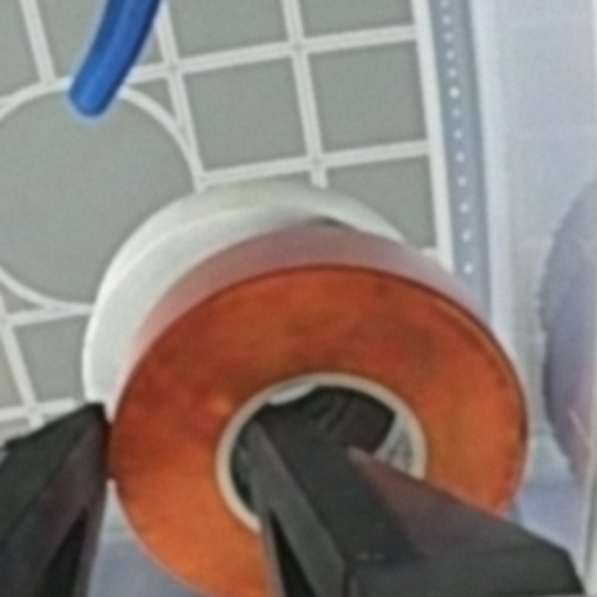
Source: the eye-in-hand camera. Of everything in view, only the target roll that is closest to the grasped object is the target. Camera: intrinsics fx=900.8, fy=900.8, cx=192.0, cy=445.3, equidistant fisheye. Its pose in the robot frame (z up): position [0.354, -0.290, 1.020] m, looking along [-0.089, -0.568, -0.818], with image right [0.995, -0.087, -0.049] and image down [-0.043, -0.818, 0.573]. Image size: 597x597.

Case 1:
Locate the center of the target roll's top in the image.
(267, 381)
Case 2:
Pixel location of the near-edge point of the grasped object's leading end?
(300, 224)
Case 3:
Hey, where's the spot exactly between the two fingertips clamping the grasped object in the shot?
(179, 417)
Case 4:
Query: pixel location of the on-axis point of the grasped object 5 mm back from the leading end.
(316, 423)
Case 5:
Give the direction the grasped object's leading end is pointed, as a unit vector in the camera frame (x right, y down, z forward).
[0.04, -0.56, 0.83]
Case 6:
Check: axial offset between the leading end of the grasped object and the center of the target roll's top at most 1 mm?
no
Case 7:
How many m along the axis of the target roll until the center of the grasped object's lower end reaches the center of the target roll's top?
0.0113 m
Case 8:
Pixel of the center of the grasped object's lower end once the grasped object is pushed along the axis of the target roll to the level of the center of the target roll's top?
(310, 378)
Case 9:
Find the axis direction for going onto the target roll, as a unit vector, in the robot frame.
[0.00, 0.00, -1.00]
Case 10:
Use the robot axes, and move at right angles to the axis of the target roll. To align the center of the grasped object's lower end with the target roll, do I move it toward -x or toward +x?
-x
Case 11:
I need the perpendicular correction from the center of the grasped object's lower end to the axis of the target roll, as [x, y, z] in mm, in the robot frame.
[-8.6, -0.3, 0.0]
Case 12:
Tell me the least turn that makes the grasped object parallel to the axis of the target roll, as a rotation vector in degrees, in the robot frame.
[1, 0, 0]
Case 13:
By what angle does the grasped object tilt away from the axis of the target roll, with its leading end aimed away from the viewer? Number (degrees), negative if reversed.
1
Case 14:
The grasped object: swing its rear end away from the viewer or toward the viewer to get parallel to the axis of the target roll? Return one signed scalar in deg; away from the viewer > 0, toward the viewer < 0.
1
